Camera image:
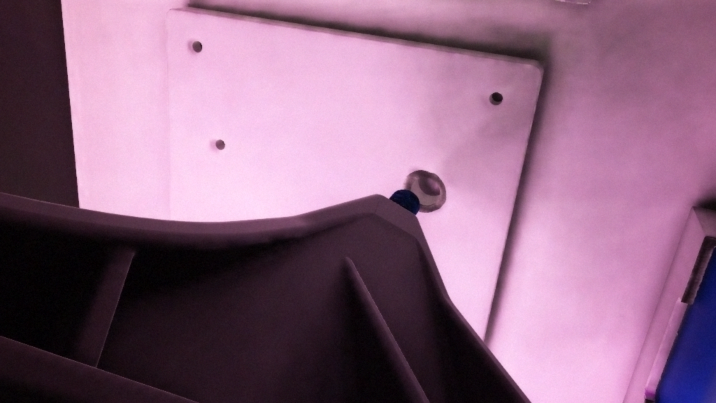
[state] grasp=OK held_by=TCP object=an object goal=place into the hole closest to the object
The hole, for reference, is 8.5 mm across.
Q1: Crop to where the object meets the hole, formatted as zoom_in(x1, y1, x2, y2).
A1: zoom_in(330, 130, 450, 250)
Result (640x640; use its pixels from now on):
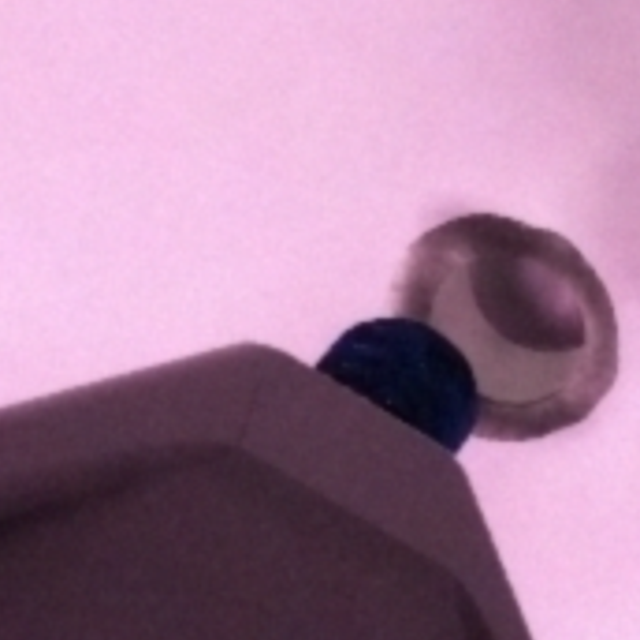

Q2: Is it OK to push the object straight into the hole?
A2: Not yet. Move the object 1 mm right and 3 mm down in the image. Then push it straight in.
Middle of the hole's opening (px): (506, 331)
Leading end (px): (400, 391)
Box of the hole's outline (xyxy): [429, 255, 585, 407]
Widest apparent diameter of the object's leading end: 165 px
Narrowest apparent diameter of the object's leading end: 146 px
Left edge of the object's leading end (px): (321, 381)
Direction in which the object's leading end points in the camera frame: [0.35, -0.35, 0.87]
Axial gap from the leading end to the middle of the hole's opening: 19 mm
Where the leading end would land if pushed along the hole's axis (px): (495, 270)
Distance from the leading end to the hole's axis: 3 mm
